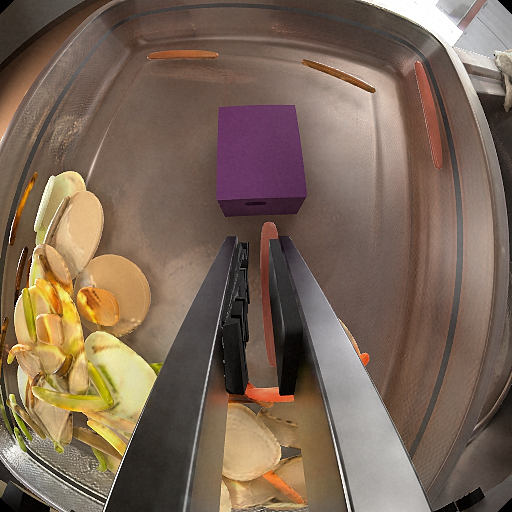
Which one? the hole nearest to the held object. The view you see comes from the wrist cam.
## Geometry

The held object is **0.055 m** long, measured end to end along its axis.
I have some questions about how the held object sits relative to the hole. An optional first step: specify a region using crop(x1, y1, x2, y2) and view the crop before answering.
crop(210, 170, 310, 270)
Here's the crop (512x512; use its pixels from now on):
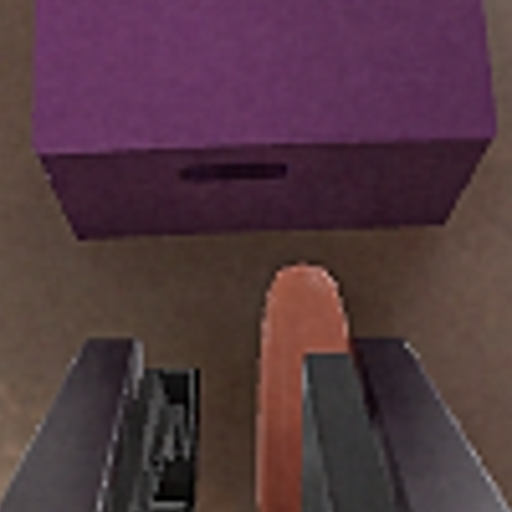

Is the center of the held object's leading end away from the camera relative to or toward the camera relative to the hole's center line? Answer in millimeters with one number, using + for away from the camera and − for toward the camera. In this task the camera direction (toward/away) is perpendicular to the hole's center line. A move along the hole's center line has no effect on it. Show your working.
Leading end at (301, 265), hole at (234, 172)
Gap along the axis ≈ 7.9 mm
Pushed straight in, it lands at (295, 163)
Its miss has a component of 5.9 px toward the camera
Scale that way ≈ 4.32 px/mm
Offset = 5.9 / 4.32 = 1.4 mm
So: -1.4

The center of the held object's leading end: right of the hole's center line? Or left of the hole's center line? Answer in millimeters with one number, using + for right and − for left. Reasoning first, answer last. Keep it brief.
Leading end at (301, 265), hole at (234, 172)
Gap along the axis ≈ 7.9 mm
Pushed straight in, it lands at (295, 163)
Its miss has a component of 61.1 px right
Scale that way ≈ 13.4 px/mm
Offset = 61.1 / 13.4 = 4.6 mm
So: 4.6

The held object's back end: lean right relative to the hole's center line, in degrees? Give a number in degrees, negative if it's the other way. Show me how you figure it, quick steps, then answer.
Leading end at (301, 265)
10 mm back along its center line: (309, 401)
If it were straight, that would be at (308, 401)
The difference has a component of 1.3 px right
At about 14.0 px/mm, that's 1.3 / 14.0 = 0.1 mm
Its back end leans asin(0.1 / 10) = 1° that way, so its leading end points left
So: 1

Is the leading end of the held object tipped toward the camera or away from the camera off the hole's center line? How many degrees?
Toward, 1°
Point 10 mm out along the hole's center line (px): (240, 301)
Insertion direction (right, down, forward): [-0.04, -0.99, 0.11]
